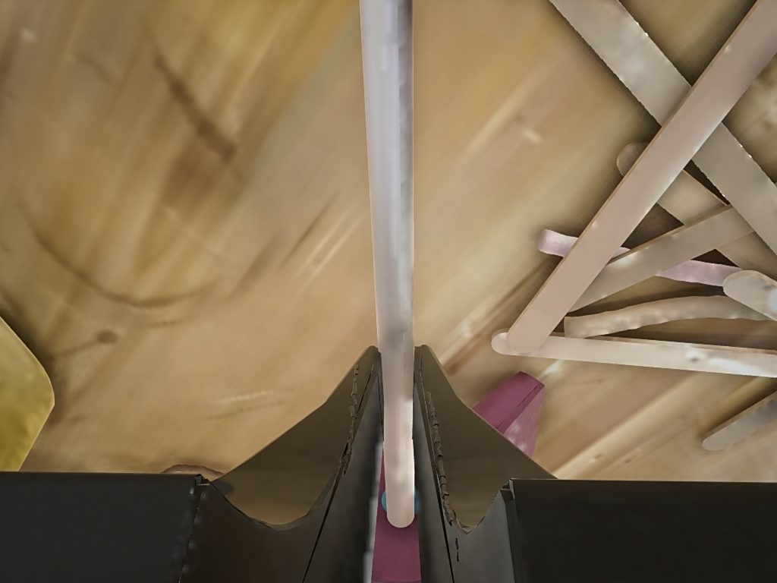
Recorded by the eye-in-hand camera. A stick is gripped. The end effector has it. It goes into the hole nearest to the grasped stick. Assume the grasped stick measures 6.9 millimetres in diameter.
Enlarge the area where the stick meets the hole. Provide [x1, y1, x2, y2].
[270, 393, 460, 583]
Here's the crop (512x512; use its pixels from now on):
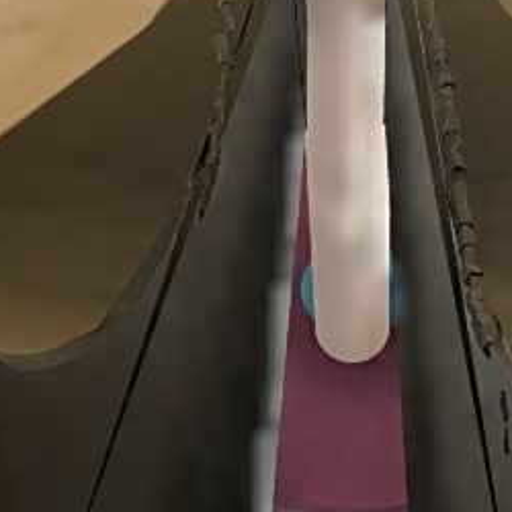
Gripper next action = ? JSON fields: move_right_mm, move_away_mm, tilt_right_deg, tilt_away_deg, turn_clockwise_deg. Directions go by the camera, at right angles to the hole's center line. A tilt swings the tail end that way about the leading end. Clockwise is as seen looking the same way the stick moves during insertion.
{"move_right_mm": 0.5, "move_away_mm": 6.2, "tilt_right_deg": 0, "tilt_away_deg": 4, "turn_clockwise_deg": 0}
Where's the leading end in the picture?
[352, 330]
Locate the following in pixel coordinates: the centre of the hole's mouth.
[356, 287]
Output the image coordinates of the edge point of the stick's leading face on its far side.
[351, 296]
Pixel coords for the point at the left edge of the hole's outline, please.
[310, 288]
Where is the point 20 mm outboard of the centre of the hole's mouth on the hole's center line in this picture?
[353, 161]
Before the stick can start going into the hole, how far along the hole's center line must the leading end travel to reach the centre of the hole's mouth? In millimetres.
2.3 mm
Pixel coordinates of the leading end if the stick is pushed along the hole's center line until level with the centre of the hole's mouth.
[352, 343]
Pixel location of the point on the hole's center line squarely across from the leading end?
[356, 274]
